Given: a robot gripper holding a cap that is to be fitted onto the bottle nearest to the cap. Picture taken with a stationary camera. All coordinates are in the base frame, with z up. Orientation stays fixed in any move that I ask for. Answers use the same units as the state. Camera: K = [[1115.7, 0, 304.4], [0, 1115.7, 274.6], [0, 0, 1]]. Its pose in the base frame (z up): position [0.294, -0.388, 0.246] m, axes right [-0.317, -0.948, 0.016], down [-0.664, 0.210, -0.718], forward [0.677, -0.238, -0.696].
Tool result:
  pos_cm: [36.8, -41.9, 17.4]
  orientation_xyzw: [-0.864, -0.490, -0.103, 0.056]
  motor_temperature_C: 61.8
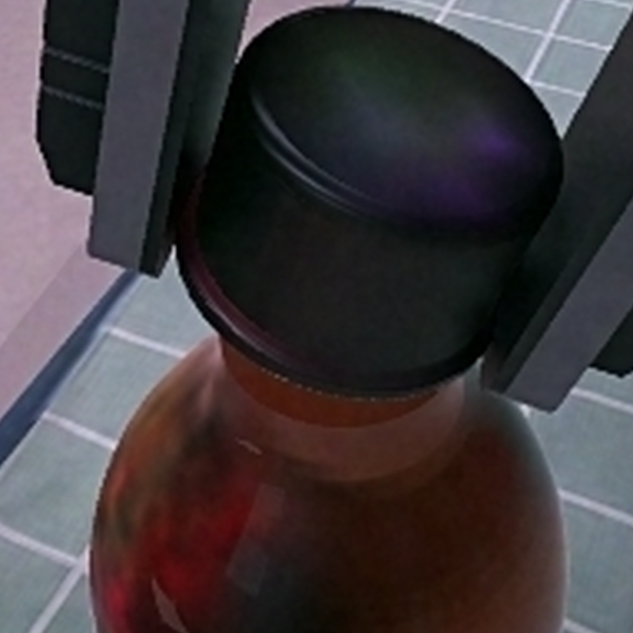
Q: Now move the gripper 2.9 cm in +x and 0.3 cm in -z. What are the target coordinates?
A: [39.7, -41.9, 17.1]
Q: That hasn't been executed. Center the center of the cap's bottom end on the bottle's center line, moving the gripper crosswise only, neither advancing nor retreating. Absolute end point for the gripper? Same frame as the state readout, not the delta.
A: [37.0, -42.0, 17.4]
